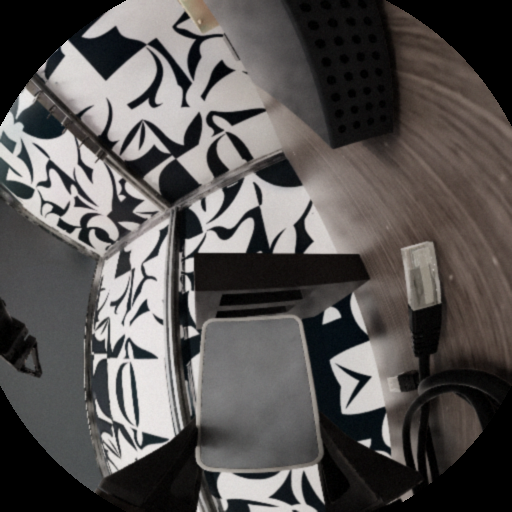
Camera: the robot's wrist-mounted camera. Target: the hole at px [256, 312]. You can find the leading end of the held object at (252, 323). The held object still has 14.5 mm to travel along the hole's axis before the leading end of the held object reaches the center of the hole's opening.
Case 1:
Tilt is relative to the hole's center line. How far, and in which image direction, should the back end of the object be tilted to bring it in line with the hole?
6° to the right

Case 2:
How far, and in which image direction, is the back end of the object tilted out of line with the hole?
6° to the left

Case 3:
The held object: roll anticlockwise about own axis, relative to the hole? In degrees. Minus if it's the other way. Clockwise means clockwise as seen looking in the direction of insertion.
15

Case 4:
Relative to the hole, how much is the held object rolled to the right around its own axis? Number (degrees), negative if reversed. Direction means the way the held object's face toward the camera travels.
-15

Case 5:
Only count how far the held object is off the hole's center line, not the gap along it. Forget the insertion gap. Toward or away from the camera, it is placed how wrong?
Too much toward the camera

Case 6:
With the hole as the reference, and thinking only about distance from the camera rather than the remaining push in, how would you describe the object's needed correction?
Further from the camera

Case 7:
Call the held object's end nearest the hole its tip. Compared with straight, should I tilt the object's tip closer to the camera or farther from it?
Closer to the camera.
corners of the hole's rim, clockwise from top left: (217, 311), (297, 304), (287, 312), (215, 318)
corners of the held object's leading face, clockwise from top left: (207, 317), (295, 313), (292, 326), (213, 330)
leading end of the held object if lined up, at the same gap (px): (259, 328)
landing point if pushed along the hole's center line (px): (249, 305)
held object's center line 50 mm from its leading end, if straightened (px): (264, 389)
